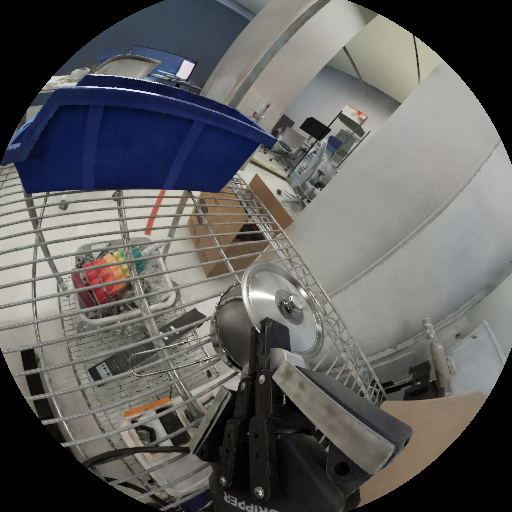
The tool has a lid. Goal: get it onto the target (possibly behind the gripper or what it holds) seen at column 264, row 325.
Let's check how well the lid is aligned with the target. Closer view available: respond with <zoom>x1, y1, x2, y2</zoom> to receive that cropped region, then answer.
<zoom>190, 200, 400, 410</zoom>
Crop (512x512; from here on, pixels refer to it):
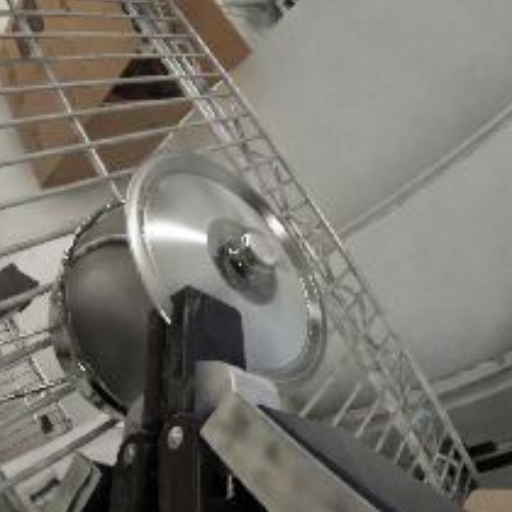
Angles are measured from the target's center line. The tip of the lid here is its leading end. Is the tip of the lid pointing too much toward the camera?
Yes
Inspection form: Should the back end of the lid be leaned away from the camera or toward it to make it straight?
The back end should be leaned 10° toward the camera.
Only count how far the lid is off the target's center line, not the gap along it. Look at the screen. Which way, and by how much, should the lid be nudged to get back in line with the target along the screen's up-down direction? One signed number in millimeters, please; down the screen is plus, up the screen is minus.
+3.1 mm
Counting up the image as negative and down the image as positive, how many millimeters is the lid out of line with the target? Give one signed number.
-3.1 mm
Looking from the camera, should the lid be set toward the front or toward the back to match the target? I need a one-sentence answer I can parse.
It should be set toward the front.
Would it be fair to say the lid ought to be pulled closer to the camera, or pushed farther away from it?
pulled
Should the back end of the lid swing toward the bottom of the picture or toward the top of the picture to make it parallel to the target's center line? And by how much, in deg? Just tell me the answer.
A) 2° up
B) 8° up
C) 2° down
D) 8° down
C
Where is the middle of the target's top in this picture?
[181, 306]
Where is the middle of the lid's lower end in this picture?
[234, 266]
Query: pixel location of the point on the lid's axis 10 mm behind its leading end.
[255, 251]
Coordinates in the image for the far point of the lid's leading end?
[279, 240]
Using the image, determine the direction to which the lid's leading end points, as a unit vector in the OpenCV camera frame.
[-0.62, 0.63, 0.47]
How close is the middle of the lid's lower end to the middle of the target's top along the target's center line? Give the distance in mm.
29.1 mm
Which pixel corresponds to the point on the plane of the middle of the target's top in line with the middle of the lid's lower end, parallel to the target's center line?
[186, 295]
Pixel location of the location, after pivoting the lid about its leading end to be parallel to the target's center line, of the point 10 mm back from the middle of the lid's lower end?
[253, 254]
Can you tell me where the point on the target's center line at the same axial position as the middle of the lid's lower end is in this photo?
[230, 279]
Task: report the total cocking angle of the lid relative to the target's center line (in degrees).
10
